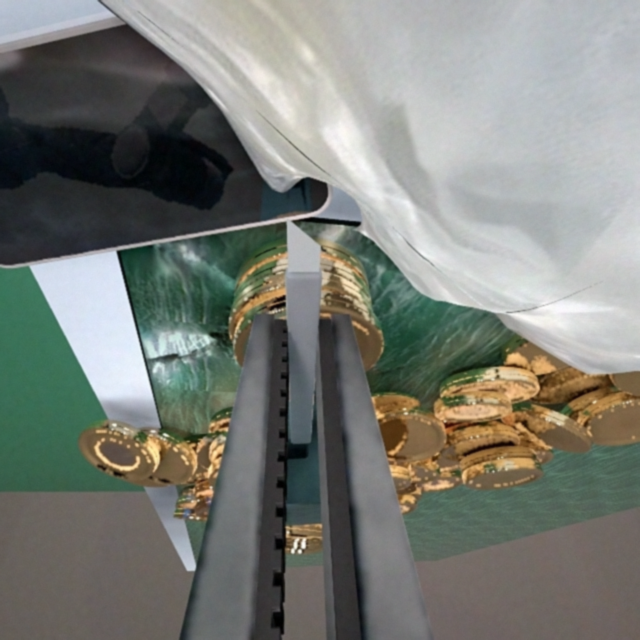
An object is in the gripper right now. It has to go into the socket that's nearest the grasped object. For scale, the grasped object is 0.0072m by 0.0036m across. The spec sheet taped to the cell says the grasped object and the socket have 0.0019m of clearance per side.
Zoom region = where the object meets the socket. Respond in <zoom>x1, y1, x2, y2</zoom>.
<zoom>250, 400, 350, 500</zoom>
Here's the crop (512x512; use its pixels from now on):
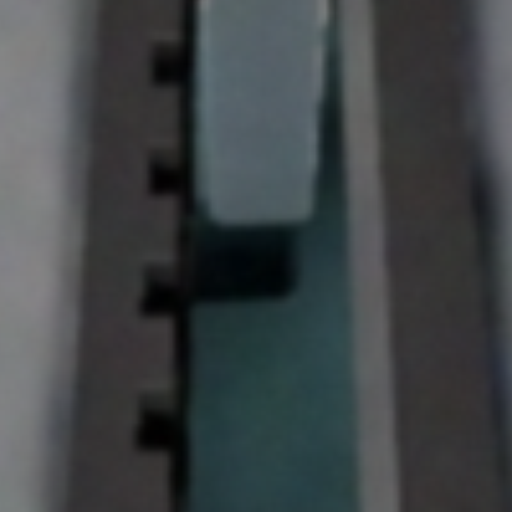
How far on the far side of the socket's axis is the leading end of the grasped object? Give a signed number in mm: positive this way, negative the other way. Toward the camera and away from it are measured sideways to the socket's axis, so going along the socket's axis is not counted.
2
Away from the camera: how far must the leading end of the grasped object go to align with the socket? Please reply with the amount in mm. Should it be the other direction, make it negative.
-2
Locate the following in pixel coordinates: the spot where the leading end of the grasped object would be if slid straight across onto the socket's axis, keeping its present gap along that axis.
(224,231)
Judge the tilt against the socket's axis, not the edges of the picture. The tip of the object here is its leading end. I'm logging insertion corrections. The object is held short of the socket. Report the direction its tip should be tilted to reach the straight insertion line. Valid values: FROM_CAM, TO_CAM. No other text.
FROM_CAM
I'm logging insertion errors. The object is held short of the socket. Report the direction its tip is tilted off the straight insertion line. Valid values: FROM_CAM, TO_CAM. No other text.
TO_CAM
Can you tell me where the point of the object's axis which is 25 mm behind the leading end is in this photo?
(263,41)
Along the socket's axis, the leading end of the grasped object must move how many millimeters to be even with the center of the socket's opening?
4 mm
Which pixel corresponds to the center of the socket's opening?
(224,249)
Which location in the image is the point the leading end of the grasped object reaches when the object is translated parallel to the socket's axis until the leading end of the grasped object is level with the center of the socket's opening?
(260,221)
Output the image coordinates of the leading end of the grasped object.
(260,203)
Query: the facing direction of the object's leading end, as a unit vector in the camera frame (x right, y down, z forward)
[-0.05, 0.64, 0.77]
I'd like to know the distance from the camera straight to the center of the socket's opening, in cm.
14.6 cm
